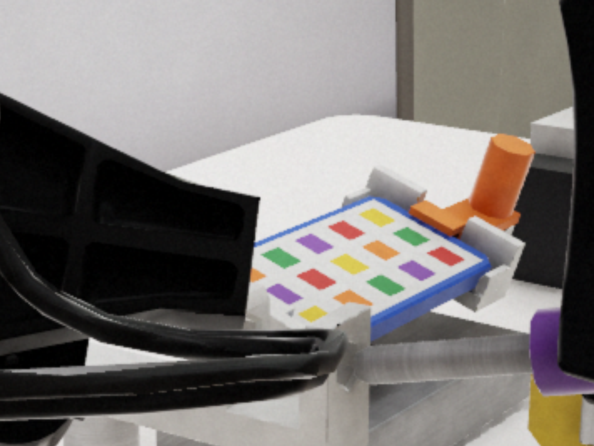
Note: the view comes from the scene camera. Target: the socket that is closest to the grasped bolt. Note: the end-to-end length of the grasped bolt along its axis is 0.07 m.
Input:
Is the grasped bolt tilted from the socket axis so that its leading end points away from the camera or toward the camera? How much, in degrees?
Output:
7° toward
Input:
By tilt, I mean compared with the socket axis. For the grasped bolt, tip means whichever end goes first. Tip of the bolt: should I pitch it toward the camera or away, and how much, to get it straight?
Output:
Away, 7°
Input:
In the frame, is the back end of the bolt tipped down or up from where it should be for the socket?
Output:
up
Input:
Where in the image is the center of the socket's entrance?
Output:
(349, 363)
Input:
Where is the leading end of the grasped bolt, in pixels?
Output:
(357, 366)
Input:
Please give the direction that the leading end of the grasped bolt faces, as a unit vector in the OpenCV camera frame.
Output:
[-0.91, 0.09, 0.41]
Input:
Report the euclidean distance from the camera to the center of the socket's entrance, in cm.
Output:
36.1 cm
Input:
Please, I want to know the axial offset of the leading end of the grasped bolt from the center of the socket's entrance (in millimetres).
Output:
2
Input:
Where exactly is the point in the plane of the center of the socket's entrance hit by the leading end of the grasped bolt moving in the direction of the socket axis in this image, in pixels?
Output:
(349, 364)
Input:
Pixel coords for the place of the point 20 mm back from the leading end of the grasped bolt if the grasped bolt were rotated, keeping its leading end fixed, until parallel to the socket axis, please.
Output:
(444, 385)
